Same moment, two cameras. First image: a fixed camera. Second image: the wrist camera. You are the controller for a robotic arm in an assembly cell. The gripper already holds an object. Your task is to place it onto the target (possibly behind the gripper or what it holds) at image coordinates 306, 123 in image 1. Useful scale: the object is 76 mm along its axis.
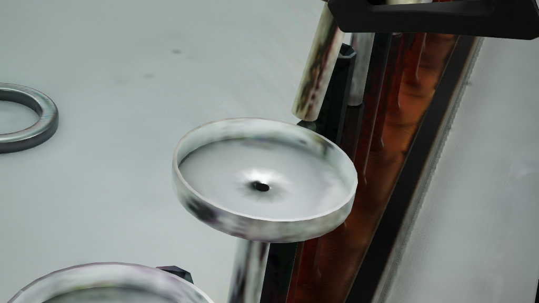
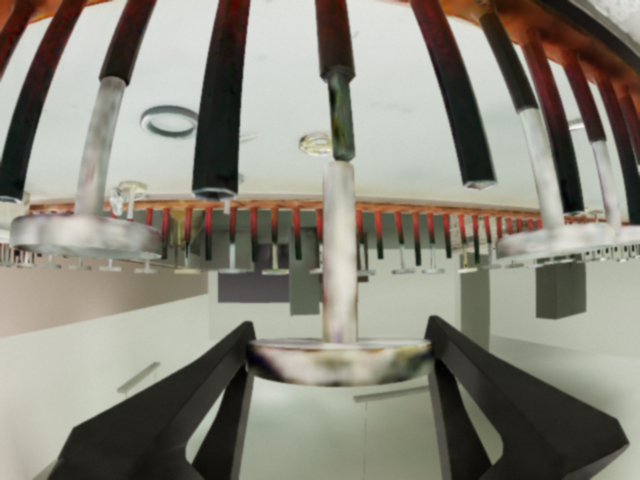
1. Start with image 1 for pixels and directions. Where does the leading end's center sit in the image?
(304, 113)
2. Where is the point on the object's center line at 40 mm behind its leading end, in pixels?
(329, 36)
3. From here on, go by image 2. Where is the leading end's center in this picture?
(338, 168)
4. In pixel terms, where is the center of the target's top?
(344, 158)
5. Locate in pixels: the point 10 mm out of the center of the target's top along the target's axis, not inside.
(345, 182)
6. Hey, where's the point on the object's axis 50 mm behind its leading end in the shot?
(339, 295)
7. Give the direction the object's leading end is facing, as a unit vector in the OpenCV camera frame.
[0.00, -0.97, 0.26]
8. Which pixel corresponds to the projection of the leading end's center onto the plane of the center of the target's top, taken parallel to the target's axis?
(338, 160)
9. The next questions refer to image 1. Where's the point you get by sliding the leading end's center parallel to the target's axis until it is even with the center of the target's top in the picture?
(303, 120)
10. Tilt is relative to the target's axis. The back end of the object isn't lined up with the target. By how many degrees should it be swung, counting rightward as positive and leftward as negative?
-8°
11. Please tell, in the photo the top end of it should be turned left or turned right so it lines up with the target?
left
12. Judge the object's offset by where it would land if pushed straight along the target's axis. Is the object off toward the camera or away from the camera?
away from the camera
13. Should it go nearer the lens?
Yes
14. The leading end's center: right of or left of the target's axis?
Left
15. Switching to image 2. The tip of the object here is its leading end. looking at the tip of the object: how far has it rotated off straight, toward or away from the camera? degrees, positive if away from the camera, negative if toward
+8°
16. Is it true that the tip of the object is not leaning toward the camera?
Yes
